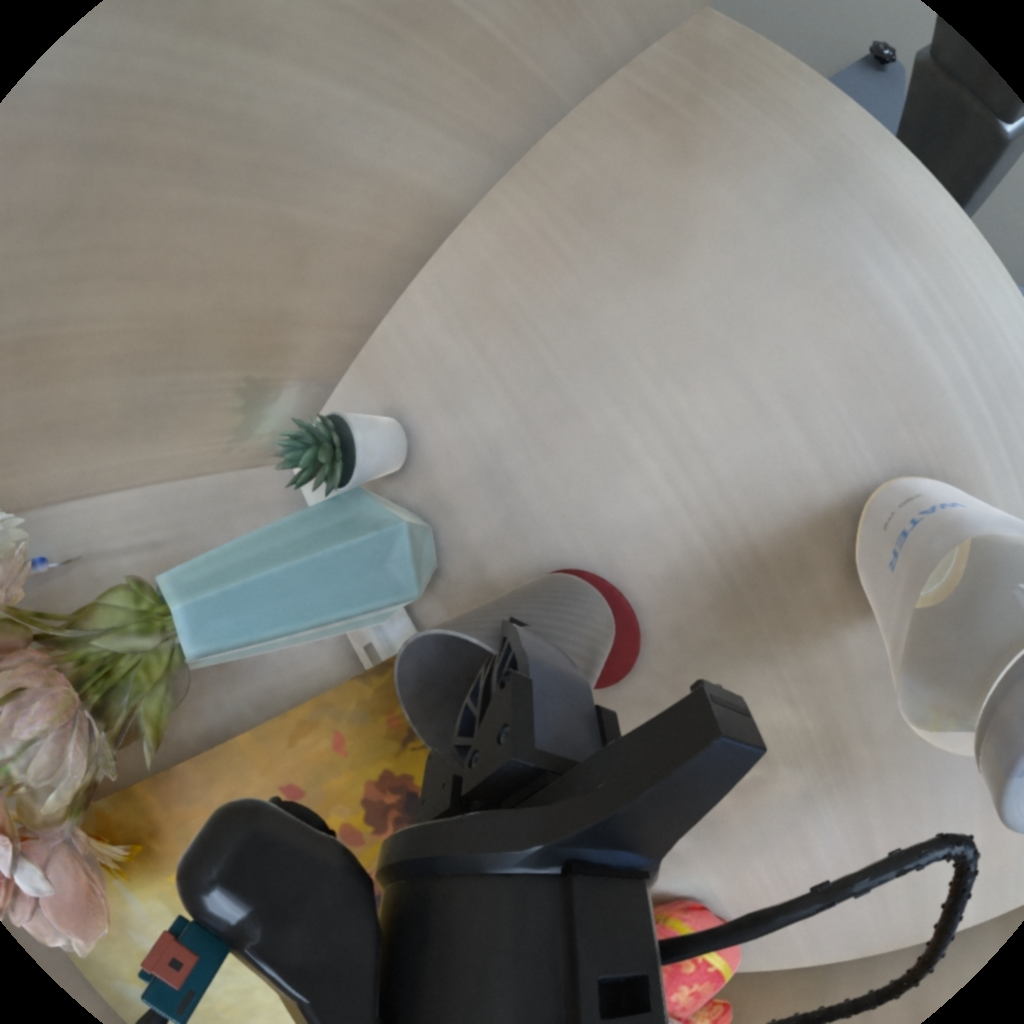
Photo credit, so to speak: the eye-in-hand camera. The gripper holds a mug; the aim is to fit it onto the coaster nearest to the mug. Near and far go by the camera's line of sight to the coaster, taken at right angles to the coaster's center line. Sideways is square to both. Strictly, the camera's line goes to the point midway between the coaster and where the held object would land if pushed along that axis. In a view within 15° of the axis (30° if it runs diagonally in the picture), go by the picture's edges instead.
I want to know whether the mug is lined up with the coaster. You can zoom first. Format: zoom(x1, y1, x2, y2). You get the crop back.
zoom(430, 420, 730, 720)
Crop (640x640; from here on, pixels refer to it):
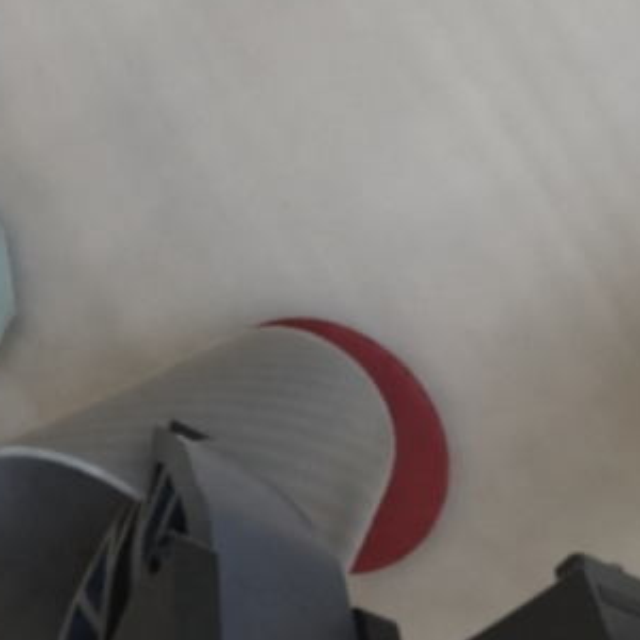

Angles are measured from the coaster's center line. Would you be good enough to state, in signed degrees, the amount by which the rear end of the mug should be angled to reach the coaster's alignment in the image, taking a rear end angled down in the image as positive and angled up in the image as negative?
-3°

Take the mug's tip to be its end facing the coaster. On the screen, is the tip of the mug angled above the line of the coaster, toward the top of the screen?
Yes

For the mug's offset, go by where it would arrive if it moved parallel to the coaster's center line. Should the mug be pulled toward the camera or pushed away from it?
pushed

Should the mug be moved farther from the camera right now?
Yes
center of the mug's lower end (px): (291, 428)
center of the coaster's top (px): (312, 454)
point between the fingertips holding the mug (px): (187, 438)
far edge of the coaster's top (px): (231, 523)
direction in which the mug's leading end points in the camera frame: [0.51, -0.23, 0.83]
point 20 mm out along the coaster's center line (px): (282, 482)
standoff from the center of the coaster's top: 20.7 mm
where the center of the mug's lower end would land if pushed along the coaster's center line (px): (322, 401)
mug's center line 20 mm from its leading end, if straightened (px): (257, 456)
